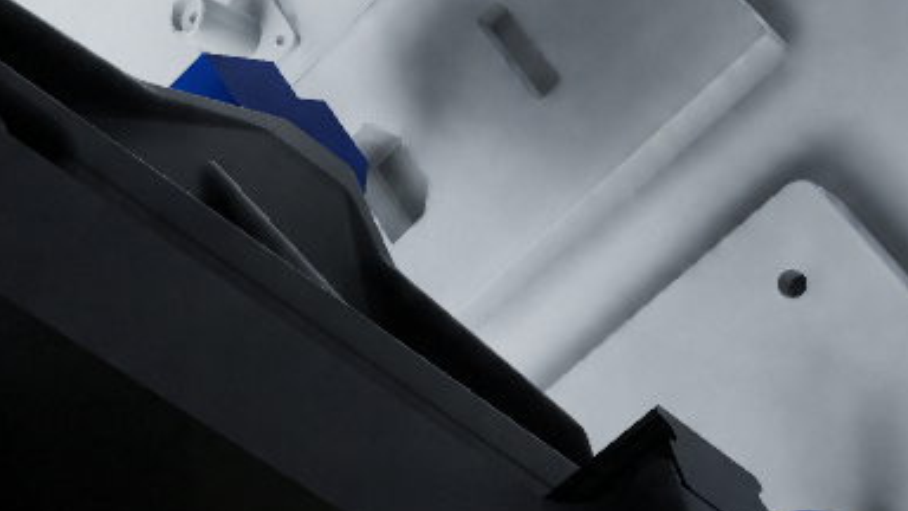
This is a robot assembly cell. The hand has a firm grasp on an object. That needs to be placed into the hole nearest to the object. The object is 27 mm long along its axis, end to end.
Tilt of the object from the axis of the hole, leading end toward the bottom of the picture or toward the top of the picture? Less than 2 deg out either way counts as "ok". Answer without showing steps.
Up
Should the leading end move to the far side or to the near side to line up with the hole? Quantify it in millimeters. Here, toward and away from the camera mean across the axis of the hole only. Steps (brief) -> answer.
Leading end at [325, 150], hole at [386, 174]
Gap along the axis ≈ 14.6 mm
Pushed straight in, it lands at [386, 172]
Its miss has a component of 0.6 px to the far side
Scale that way ≈ 5.37 px/mm
Offset = 0.6 / 5.37 = 0.1 mm
=> Near side, 0.1 mm
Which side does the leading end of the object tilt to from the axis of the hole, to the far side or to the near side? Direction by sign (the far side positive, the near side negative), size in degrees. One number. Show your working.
If it were straight, the object would be seen about 41° from end-on
It's seen about 30° from end-on
Its back end leans 41 - 30 = 11° to the near side, so its leading end points to the far side
=> 11
